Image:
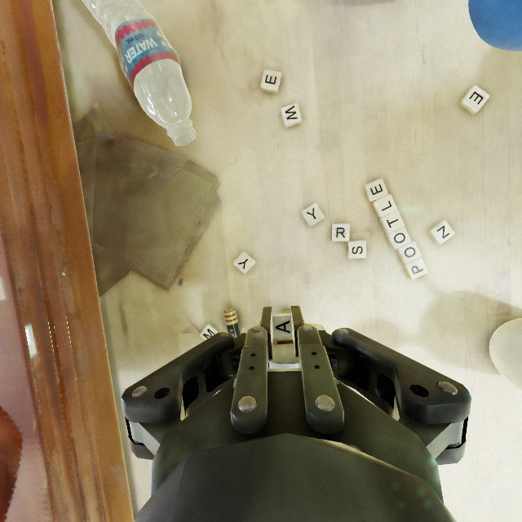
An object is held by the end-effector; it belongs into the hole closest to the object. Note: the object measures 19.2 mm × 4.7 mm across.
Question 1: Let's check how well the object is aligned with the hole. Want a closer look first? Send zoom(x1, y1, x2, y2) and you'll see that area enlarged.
zoom(230, 280, 330, 380)
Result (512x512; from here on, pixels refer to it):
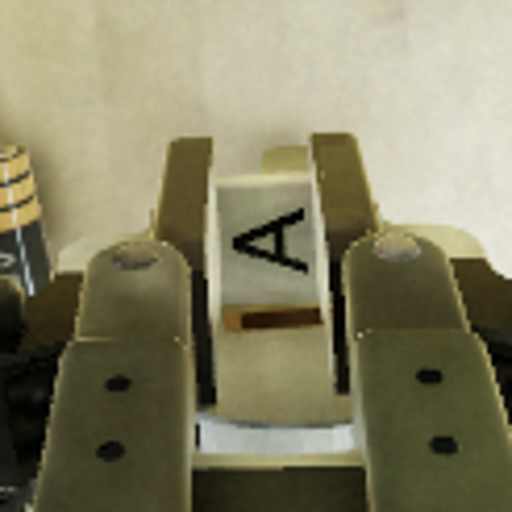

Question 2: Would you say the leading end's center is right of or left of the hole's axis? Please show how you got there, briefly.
Leading end at (269, 299), hole at (305, 317)
Gap along the axis ≈ 3.4 mm
Pushed straight in, it lands at (271, 320)
Its miss has a component of 34.4 px left
Scale that way ≈ 6.54 px/mm
Offset = 34.4 / 6.54 = 5.3 mm
=> Left

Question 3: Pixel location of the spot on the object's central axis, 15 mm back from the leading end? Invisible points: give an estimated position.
(264, 204)

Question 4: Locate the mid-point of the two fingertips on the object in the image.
(263, 193)

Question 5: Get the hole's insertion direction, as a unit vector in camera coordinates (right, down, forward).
[0.11, 0.99, 0.08]

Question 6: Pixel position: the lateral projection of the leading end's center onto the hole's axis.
(303, 295)

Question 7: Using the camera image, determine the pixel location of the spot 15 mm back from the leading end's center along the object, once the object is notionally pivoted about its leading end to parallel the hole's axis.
(259, 204)
